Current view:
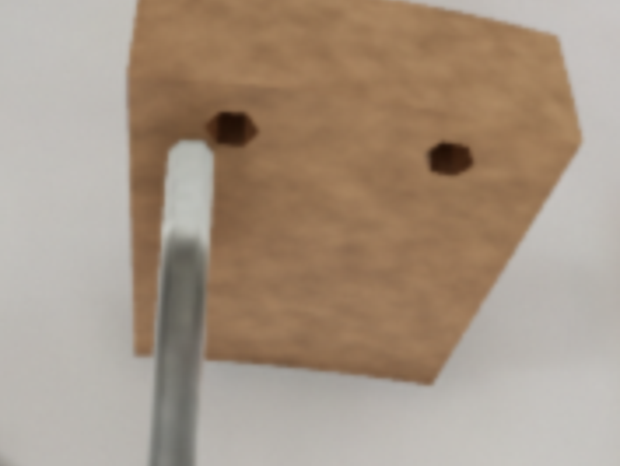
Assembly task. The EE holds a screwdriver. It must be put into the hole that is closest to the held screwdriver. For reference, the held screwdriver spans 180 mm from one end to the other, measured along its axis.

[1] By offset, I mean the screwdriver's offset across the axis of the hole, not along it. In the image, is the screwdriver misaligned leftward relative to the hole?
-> Yes

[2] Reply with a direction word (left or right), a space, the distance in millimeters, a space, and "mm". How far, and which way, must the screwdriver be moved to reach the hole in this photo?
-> right 5 mm

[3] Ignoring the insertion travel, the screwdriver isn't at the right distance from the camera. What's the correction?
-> Bring it closer to the camera.
